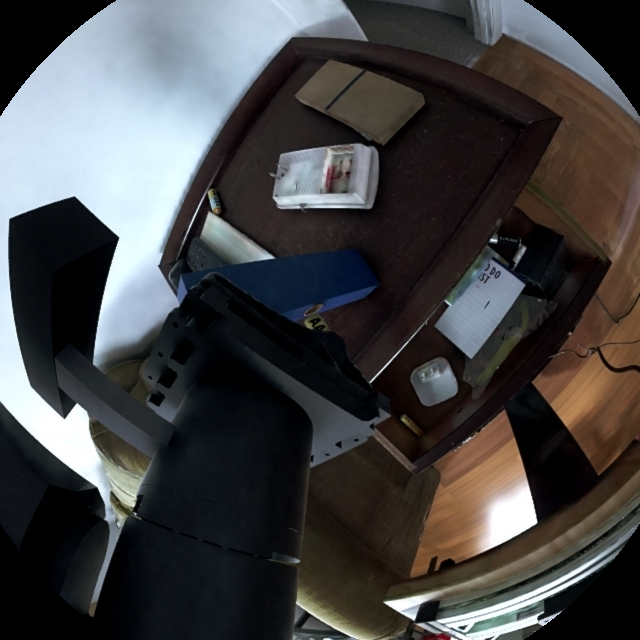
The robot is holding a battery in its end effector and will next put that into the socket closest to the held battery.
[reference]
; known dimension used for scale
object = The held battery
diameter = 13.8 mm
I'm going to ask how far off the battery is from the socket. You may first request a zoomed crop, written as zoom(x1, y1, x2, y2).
zoom(270, 270, 370, 370)
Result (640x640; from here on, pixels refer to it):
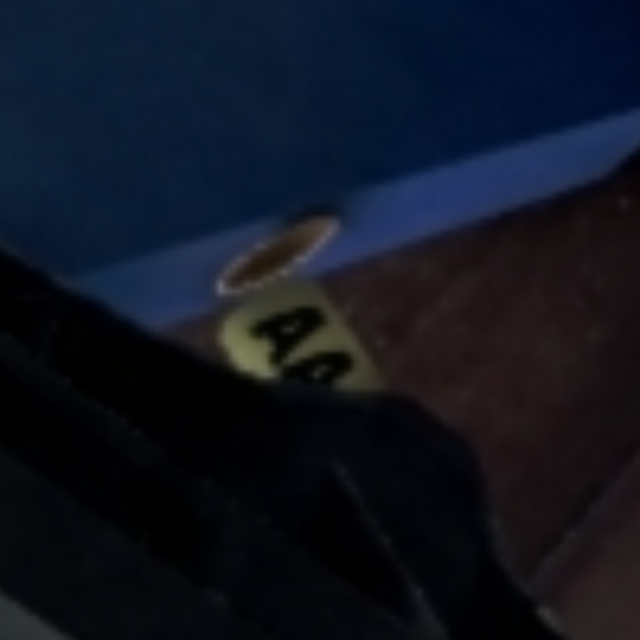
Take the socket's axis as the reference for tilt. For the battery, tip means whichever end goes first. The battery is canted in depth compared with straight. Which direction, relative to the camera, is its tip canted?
Away from the camera
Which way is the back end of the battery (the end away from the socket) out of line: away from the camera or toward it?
Toward it
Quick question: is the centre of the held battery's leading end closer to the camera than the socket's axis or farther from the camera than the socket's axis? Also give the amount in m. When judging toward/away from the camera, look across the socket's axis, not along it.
Can't tell exactly from this view: probably between 0.0070 m closer and 0.0070 m farther. A closer look or another angle would help.
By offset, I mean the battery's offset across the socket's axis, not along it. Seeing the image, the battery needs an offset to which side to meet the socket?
The right
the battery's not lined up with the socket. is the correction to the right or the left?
to the right
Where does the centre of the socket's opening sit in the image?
(277, 256)
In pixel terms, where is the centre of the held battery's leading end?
(265, 306)
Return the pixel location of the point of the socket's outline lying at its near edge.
(270, 242)
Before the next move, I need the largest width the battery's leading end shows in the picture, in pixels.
111 px
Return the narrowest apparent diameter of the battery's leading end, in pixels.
40 px
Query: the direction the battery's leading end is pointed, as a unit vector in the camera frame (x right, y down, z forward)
[-0.52, -0.78, 0.33]
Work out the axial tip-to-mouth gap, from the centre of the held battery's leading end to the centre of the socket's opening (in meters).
0.0058 m
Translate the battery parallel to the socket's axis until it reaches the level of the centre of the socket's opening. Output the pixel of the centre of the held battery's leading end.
(243, 267)
